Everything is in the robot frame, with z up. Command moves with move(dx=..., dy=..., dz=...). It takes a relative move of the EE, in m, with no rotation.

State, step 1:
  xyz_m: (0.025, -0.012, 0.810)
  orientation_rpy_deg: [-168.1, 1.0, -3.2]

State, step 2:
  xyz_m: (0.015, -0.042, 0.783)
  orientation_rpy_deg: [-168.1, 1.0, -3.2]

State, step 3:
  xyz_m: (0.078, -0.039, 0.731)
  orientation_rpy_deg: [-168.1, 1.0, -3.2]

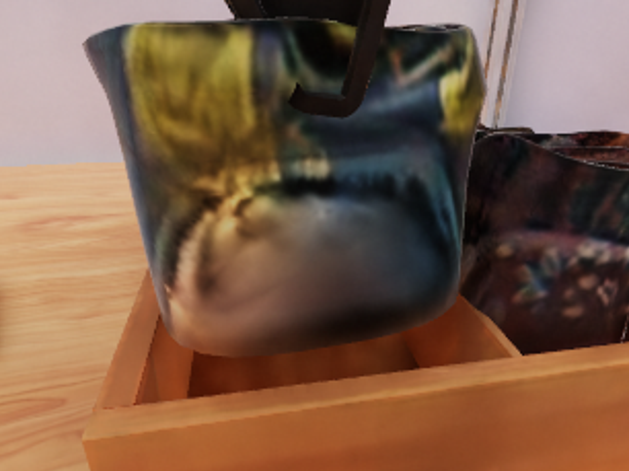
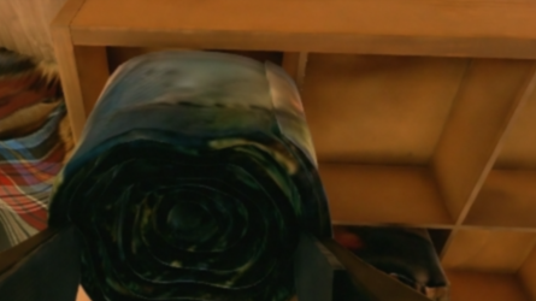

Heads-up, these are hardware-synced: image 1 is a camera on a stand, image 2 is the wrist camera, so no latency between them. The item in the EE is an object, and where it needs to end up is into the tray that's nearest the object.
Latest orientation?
[-168.1, 1.0, -3.2]
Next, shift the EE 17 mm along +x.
move(dx=0.017, dy=0.000, dz=0.000)
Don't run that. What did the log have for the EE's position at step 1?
(0.025, -0.012, 0.810)
